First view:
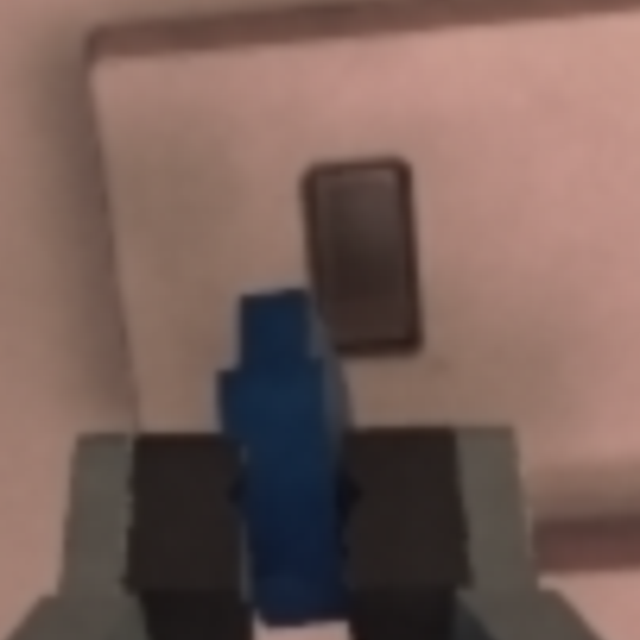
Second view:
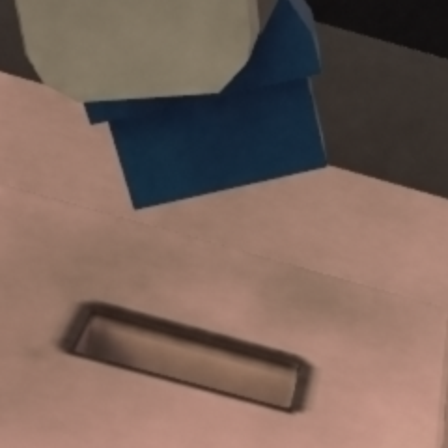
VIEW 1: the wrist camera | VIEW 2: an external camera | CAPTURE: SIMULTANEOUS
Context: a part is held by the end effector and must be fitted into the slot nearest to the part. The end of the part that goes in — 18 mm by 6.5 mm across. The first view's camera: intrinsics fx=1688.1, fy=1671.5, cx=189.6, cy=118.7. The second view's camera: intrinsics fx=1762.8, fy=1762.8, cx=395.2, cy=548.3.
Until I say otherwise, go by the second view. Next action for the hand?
Tilt the part's tail end 26.3 deg right and 4.0 deg toward the camera, pivoting on its leading end. Roll it 10.0 deg clockwise, as seen from its tail end. Shift the part 7 mm toward the camera. Then guide it straight in.
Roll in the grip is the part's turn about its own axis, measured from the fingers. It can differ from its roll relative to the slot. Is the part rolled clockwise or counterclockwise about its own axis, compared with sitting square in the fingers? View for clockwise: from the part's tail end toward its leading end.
counterclockwise
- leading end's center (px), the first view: x=296, y=343
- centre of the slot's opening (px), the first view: x=364, y=261
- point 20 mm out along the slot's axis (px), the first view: x=378, y=362
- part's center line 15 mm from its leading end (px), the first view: x=300, y=486
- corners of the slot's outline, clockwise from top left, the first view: x=313, y=175, x=400, y=168, x=412, y=344, x=329, y=350
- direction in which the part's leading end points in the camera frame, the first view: [0.02, -0.75, 0.66]
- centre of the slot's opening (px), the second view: x=189, y=356
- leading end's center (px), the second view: x=231, y=178
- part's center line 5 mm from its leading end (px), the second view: x=217, y=124
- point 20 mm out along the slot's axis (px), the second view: x=235, y=156
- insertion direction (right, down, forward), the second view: [-0.26, 0.80, 0.55]
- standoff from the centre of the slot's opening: 15 mm
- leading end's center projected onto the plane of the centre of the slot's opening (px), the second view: x=198, y=320
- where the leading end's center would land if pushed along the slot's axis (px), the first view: x=292, y=270
